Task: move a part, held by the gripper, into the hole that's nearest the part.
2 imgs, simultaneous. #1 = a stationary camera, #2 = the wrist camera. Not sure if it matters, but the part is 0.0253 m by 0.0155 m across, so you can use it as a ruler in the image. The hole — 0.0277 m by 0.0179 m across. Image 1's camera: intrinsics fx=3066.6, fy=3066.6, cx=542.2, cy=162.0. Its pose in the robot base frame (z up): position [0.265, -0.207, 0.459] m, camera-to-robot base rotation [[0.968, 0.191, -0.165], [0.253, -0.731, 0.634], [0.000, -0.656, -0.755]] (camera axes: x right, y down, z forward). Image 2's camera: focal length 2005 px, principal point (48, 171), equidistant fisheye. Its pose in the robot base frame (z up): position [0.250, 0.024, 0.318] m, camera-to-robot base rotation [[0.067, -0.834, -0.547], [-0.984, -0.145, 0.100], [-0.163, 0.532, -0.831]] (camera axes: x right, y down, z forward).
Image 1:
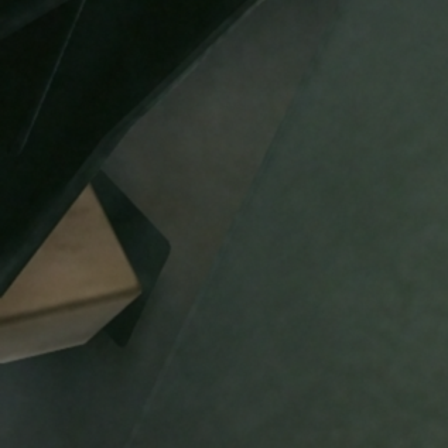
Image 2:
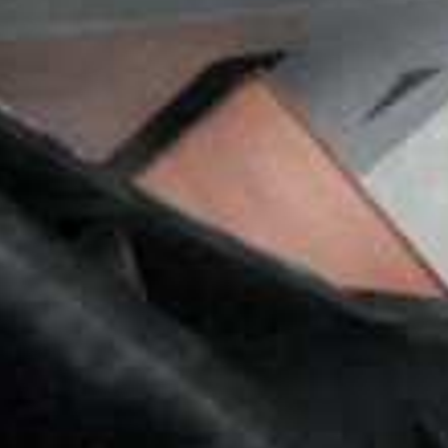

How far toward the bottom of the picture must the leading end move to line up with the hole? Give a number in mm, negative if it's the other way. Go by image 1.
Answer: 0.0

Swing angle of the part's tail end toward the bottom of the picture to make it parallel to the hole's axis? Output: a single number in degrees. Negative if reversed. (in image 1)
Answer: -5

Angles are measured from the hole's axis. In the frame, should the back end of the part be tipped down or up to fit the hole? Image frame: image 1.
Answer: up

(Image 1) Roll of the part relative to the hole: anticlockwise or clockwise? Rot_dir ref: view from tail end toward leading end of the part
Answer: Clockwise
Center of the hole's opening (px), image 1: (90, 236)
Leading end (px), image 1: (76, 237)
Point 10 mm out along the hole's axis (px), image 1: (33, 241)
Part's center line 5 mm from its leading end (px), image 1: (48, 243)
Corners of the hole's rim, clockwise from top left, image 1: (57, 123), (173, 245), (123, 351), (11, 227)
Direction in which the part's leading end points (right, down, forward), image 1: [0.64, -0.14, 0.76]
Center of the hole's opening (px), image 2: (165, 136)
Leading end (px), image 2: (177, 153)
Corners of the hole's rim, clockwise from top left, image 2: (36, 223), (214, 60), (293, 49), (123, 202)
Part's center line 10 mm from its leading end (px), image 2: (237, 225)
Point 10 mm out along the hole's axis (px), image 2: (219, 211)
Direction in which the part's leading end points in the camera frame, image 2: [-0.62, -0.75, 0.22]
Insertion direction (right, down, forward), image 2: [-0.55, -0.80, 0.25]
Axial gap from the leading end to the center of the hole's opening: 2.2 mm
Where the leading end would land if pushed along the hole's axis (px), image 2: (165, 136)
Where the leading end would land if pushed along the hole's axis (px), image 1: (88, 236)
